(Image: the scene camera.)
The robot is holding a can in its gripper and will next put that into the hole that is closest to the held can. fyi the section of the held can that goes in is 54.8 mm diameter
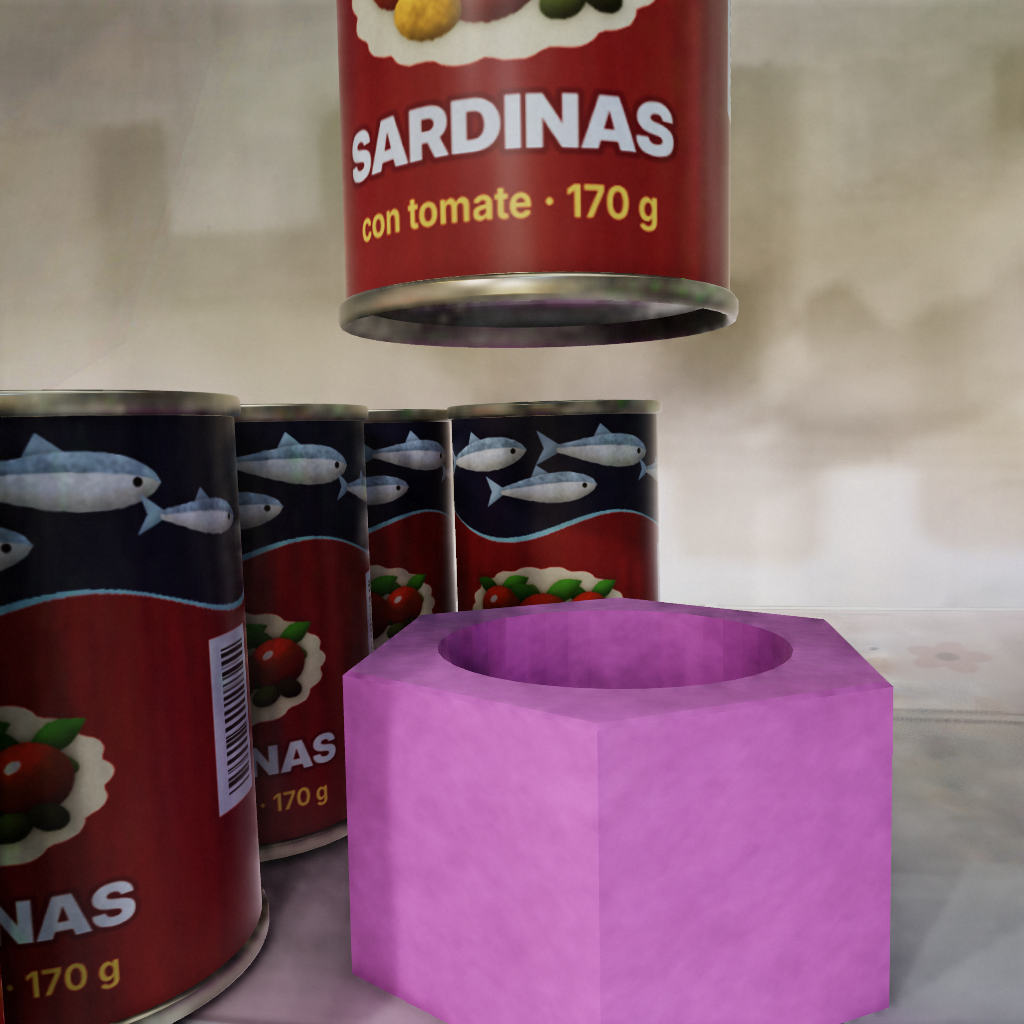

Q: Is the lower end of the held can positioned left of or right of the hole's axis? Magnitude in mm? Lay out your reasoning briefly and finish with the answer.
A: Lower end at (537, 329), hole at (611, 642)
Gap along the axis ≈ 49.1 mm
Pushed straight in, it lands at (542, 673)
Its miss has a component of 69.0 px left
Scale that way ≈ 6.45 px/mm
Offset = 69.0 / 6.45 = 10.7 mm
Answer: Left, 10.7 mm
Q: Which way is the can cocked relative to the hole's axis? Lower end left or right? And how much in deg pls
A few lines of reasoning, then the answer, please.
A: Lower end at (537, 329)
30 mm back along its center line: (534, 108)
If it were straight, that would be at (533, 109)
The difference has a component of 0.5 px right
At about 7.25 px/mm, that's 0.5 / 7.25 = 0.1 mm
Its top leans asin(0.1 / 30) = 0° that way
Answer: 0 degrees
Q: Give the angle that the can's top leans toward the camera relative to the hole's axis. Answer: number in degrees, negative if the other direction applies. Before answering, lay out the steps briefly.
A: If it were straight, the can would be seen about 97° from end-on
It's seen about 97° from end-on
Its top leans 97 - 97 = 0°
Answer: 0
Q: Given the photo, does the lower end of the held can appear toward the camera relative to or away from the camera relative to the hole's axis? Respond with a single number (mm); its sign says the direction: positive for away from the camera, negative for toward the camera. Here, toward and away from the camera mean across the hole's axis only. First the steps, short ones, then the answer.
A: Lower end at (537, 329), hole at (611, 642)
Gap along the axis ≈ 49.1 mm
Pushed straight in, it lands at (542, 673)
Its miss has a component of 30.8 px toward the camera
Scale that way ≈ 1.51 px/mm
Offset = 30.8 / 1.51 = 20.4 mm
Answer: -20.4
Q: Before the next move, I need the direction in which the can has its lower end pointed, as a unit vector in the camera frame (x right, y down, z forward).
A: [0.02, 1.00, 0.08]
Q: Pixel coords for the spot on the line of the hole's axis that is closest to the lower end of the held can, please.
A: (608, 343)
